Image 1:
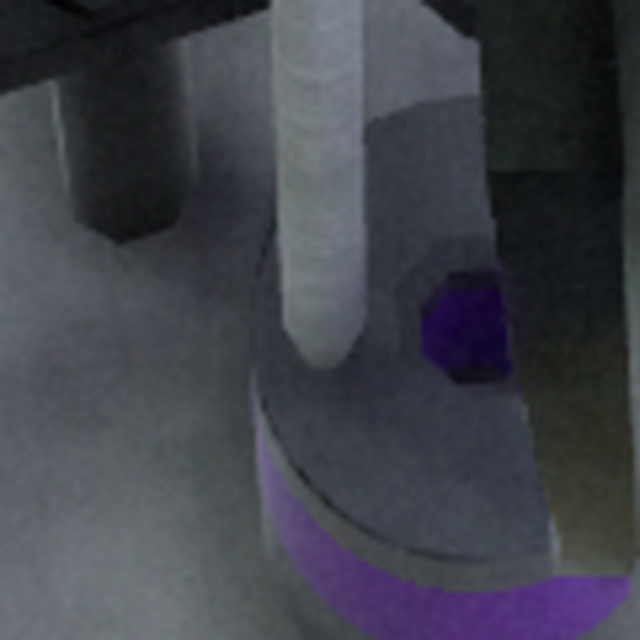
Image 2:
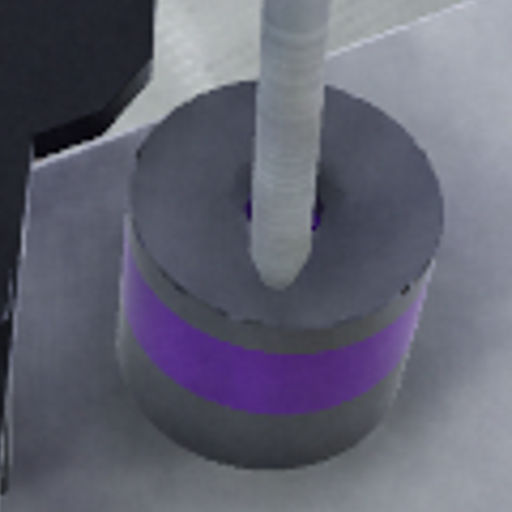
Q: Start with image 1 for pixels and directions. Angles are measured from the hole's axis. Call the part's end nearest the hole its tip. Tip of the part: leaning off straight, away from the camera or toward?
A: Toward
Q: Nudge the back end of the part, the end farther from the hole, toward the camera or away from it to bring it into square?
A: Toward the camera
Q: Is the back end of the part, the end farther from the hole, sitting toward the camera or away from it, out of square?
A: Away from it
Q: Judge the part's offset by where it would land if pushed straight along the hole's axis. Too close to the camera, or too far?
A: Too close.
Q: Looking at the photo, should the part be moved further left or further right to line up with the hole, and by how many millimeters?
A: Further right, 9.3 mm
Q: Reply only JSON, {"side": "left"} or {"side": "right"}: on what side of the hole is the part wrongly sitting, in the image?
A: {"side": "left"}
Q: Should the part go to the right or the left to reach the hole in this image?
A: The right
